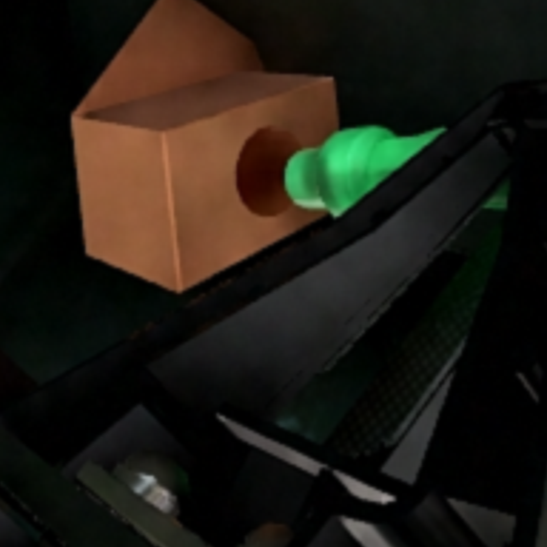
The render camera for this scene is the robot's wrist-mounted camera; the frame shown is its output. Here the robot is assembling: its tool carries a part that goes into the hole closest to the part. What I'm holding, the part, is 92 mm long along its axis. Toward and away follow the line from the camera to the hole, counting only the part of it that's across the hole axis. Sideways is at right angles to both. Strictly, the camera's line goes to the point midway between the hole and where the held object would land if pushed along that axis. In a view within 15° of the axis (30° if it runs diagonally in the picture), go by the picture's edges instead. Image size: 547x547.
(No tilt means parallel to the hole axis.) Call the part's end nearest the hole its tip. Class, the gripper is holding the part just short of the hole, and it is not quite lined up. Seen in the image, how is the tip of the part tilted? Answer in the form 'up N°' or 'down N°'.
down 9°
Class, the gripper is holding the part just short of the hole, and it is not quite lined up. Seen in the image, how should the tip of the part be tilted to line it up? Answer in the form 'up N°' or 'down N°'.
up 9°
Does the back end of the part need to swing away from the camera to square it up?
Yes
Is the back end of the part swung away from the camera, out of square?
No
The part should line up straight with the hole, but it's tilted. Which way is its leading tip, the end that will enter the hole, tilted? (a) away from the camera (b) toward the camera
a
